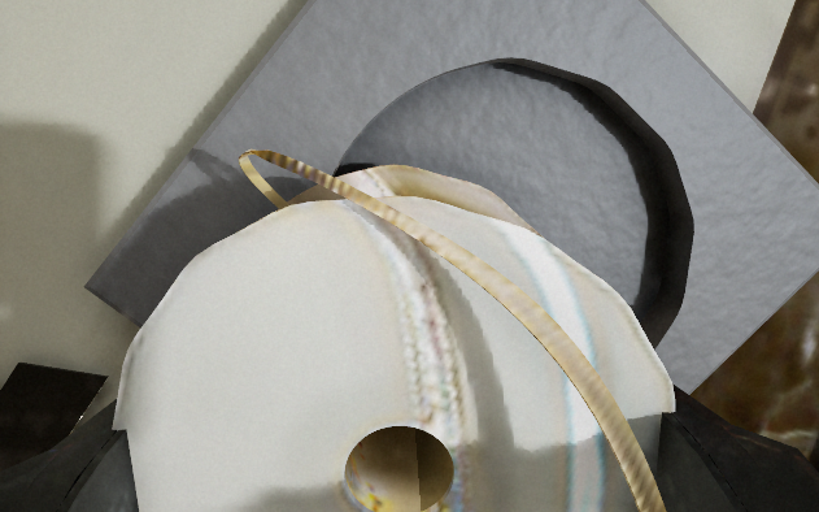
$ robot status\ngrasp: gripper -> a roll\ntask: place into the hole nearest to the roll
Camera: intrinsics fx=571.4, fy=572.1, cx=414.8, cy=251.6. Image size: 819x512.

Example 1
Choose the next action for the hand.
Move the roll 2.7 cm right and 1.0 cm toward the camera. Then slide it straight in.
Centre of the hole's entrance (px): (506, 259)
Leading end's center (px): (399, 348)
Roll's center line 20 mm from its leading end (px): (400, 393)
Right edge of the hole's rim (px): (691, 197)
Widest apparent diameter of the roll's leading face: 365 px
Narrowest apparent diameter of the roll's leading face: 338 px
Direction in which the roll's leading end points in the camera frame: [-0.04, -0.23, 0.97]
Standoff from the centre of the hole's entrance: 0.3 cm
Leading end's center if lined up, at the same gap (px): (509, 263)
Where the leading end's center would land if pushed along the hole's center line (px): (398, 342)
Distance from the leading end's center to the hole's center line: 2.9 cm
